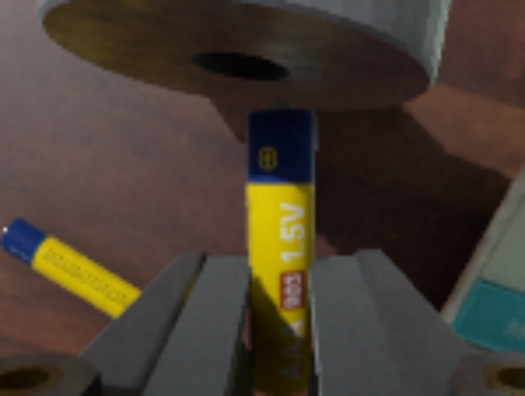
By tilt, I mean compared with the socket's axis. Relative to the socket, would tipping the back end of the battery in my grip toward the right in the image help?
No
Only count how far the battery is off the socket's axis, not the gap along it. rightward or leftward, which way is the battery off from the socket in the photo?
rightward
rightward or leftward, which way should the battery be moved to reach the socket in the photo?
leftward
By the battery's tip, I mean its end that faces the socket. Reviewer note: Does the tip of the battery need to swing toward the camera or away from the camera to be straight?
The tip needs to swing 6° away from the camera.
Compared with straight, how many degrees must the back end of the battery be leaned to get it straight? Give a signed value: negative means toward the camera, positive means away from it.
-6°
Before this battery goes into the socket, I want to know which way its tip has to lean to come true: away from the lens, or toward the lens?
Away from the lens
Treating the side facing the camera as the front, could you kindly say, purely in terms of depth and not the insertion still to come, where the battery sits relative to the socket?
Behind it
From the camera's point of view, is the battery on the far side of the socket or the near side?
The far side
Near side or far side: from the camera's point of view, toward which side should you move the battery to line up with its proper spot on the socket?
Near side
